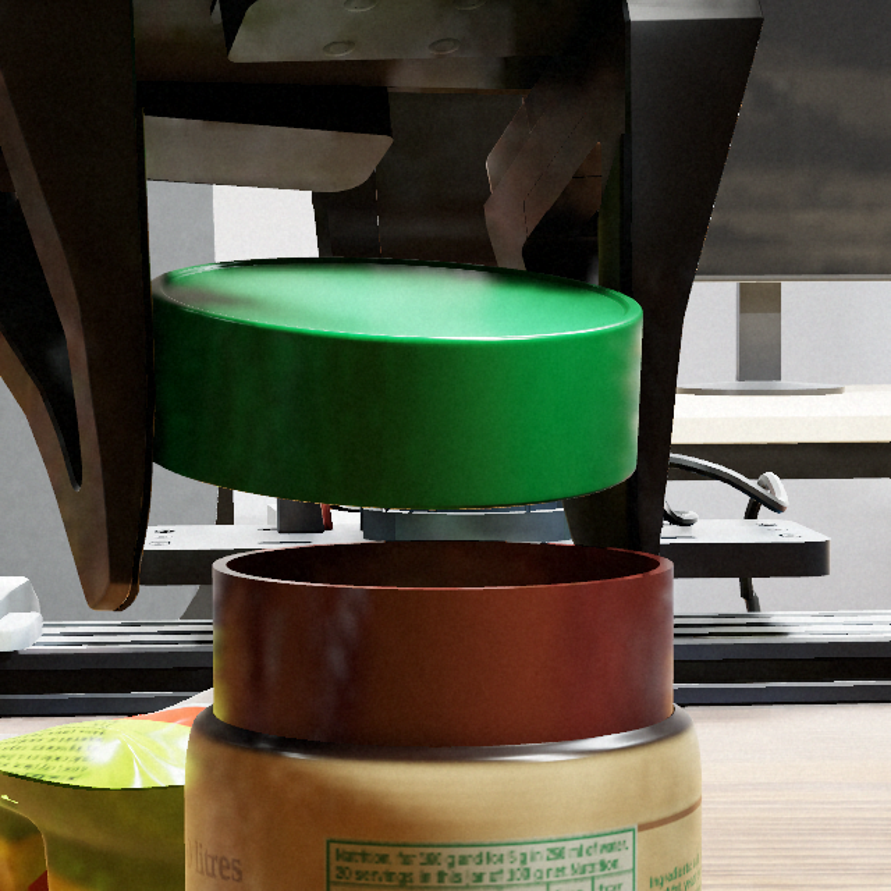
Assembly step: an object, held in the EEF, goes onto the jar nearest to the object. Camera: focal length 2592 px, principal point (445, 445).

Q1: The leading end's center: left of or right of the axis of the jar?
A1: left
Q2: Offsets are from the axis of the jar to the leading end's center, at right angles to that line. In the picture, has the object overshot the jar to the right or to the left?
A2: It has overshot to the left.
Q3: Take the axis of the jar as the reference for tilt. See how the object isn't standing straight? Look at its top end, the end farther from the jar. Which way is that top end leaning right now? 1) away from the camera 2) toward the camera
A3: 2
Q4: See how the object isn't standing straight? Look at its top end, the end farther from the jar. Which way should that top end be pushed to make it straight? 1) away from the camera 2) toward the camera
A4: 1
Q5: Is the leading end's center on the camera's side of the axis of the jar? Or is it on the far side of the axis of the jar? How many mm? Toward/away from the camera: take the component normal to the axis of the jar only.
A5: far side, 12 mm
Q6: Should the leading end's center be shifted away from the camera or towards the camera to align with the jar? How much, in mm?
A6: towards, 12 mm
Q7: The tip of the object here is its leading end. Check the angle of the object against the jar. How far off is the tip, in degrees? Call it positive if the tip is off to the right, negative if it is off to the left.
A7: -3°
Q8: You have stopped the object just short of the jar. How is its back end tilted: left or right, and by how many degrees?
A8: Right, 3°
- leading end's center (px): (387, 450)
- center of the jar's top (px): (443, 561)
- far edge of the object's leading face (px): (391, 401)
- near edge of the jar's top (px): (446, 589)
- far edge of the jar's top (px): (441, 539)
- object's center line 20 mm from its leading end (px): (394, 301)
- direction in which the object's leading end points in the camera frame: [-0.05, 0.98, 0.21]
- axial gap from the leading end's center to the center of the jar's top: 14 mm
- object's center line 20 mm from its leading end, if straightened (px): (386, 298)
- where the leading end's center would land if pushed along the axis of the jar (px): (388, 552)
